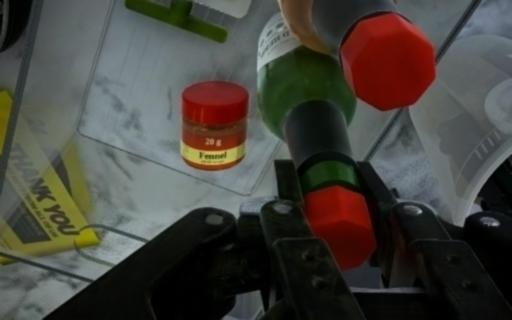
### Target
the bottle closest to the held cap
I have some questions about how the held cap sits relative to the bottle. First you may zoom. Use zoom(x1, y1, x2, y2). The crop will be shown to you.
zoom(240, 120, 390, 270)
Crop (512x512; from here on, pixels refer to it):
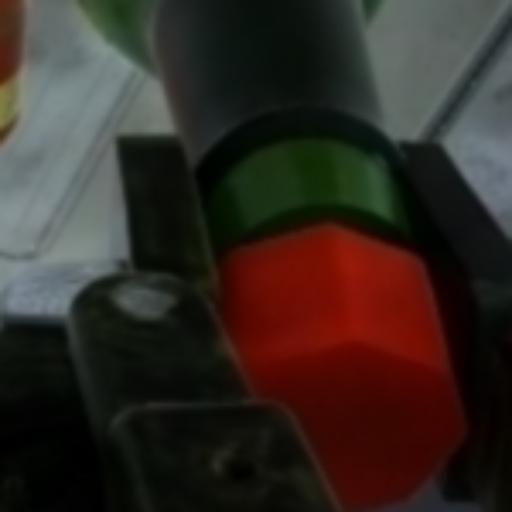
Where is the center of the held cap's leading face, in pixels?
(310, 323)
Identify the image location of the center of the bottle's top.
(318, 289)
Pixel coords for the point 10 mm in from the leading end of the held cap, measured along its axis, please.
(327, 400)
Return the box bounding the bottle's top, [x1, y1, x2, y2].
[214, 204, 422, 370]
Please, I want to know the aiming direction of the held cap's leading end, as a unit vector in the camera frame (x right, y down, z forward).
[-0.02, -0.59, 0.81]
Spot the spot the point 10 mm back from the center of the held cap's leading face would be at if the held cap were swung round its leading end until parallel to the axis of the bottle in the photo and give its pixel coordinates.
(326, 393)
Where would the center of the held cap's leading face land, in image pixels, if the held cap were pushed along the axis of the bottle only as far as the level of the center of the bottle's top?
(304, 297)
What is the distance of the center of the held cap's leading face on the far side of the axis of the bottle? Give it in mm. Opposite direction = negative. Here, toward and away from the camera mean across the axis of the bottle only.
0.5
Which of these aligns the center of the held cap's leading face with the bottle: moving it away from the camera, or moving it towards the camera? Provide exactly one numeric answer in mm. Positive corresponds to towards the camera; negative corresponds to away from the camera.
0.5
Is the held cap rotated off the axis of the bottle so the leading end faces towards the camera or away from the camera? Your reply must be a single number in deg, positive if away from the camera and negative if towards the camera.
-5
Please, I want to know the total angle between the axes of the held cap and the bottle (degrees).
5
